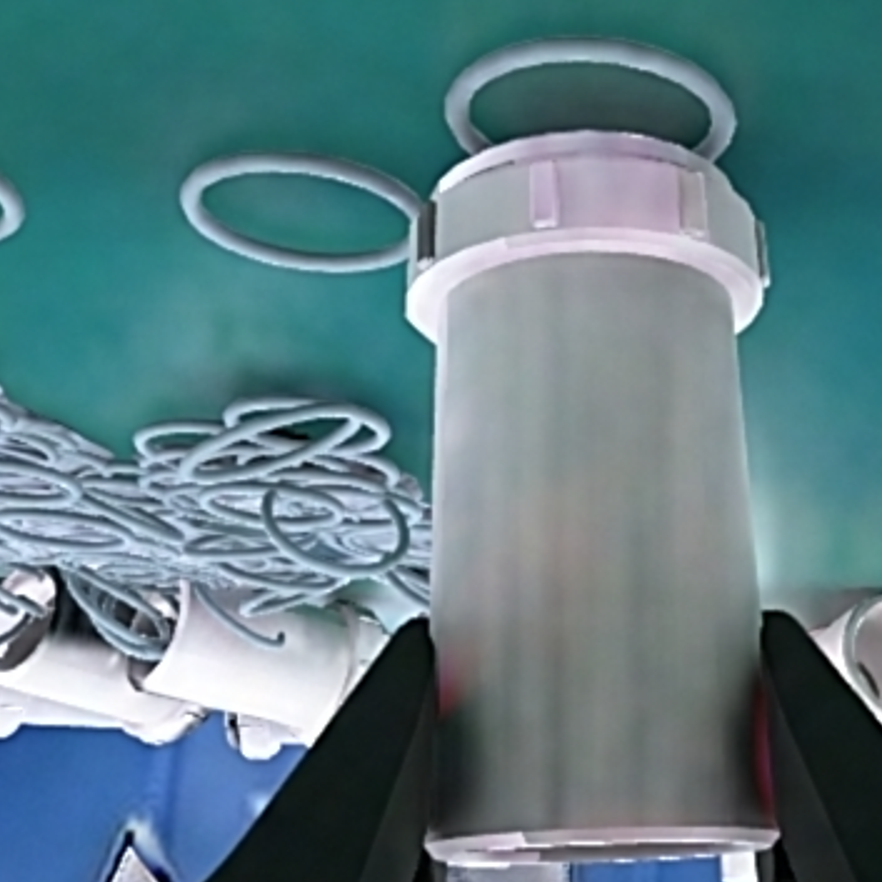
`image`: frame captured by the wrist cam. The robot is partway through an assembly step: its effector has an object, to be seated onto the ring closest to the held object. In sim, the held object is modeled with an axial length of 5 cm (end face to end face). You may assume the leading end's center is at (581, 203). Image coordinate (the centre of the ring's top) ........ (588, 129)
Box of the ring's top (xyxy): [444, 49, 735, 195]
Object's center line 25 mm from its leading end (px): (591, 486)
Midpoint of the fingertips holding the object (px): (598, 677)
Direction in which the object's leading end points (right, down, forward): [-0.03, -0.86, 0.51]
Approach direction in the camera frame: [0.05, -0.87, 0.50]
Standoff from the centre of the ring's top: 2.8 mm
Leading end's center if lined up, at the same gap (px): (586, 158)
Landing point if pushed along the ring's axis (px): (583, 175)
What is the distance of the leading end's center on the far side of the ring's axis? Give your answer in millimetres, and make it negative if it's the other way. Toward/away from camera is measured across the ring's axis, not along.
8.3
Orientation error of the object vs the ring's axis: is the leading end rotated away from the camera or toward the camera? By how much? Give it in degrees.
1° away
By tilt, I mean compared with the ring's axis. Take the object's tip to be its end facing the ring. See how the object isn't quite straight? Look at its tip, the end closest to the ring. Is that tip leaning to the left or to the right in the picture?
Left
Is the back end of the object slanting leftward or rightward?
It slants rightward.
